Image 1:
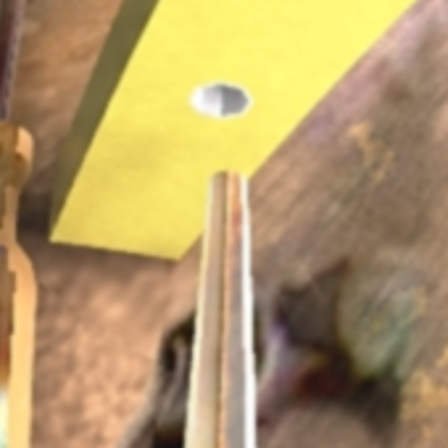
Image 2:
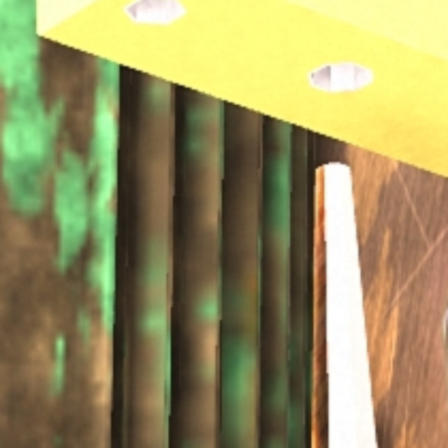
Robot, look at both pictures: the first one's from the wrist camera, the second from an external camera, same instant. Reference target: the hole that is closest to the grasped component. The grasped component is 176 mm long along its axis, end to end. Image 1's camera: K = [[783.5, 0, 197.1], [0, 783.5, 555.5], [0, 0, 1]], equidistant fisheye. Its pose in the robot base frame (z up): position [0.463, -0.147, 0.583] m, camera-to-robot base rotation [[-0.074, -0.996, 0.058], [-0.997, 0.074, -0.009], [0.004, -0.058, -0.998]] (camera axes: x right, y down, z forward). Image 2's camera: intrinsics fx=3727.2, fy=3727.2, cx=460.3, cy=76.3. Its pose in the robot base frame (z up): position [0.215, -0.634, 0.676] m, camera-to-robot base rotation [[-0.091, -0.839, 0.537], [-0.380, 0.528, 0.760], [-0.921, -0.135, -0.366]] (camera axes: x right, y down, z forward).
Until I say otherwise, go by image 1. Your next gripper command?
Move the grasped component 2 mm left and 3 mm away from the camera. Then guide it straight in.

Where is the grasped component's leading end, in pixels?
(228, 179)

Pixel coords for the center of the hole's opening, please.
(220, 100)

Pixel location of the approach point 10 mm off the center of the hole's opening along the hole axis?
(219, 146)

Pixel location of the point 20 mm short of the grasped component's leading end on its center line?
(224, 290)

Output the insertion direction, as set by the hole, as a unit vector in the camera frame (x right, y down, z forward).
[0.03, -1.00, 0.06]

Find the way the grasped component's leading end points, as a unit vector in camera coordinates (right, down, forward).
[0.04, -1.00, 0.05]

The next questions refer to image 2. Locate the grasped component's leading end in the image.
(333, 171)

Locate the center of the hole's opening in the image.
(340, 77)

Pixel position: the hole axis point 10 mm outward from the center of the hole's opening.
(342, 131)

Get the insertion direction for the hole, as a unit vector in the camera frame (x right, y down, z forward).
[-0.05, -0.89, 0.45]

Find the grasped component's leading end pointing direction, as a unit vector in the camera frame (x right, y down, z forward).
[-0.05, -0.89, 0.45]

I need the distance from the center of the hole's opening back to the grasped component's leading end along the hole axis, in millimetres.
18

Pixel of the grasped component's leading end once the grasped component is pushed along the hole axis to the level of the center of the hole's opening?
(329, 71)

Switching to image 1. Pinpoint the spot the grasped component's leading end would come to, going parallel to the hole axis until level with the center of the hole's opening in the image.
(229, 92)
